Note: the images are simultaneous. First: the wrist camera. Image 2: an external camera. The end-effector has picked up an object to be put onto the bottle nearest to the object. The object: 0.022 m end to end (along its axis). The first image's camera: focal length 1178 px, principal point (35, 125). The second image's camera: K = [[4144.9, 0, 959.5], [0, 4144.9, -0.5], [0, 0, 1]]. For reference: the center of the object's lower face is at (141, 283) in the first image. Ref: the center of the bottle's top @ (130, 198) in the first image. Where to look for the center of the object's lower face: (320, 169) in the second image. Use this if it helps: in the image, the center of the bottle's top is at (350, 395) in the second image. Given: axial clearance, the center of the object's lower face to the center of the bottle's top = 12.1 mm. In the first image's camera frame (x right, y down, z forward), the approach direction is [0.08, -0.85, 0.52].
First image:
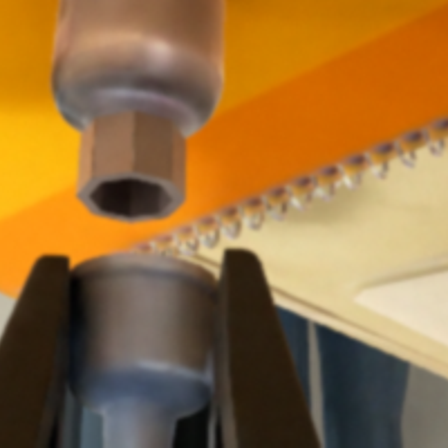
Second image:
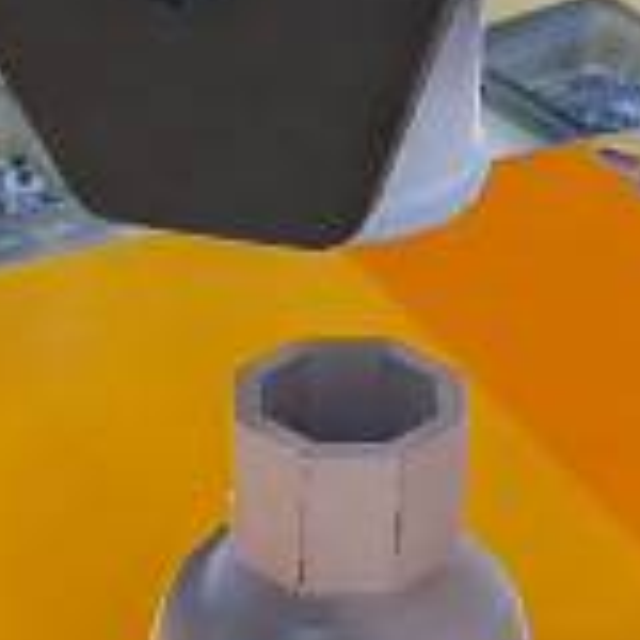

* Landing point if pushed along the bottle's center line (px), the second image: (312, 370)
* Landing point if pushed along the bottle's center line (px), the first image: (145, 188)
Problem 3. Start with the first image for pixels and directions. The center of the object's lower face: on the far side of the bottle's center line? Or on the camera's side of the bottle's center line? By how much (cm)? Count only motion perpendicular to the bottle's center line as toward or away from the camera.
0.27 cm to the camera's side
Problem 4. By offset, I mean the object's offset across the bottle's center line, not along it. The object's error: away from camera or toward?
Toward the camera.
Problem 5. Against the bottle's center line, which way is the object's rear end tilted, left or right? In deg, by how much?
0.2° left
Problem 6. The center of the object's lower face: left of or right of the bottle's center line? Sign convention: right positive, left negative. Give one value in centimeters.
0.16
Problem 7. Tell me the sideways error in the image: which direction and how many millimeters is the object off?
Right, 1.6 mm
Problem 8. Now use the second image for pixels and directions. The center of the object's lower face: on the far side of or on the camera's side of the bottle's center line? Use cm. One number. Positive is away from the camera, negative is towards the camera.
0.24
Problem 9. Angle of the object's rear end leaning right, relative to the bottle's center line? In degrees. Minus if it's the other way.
0.0
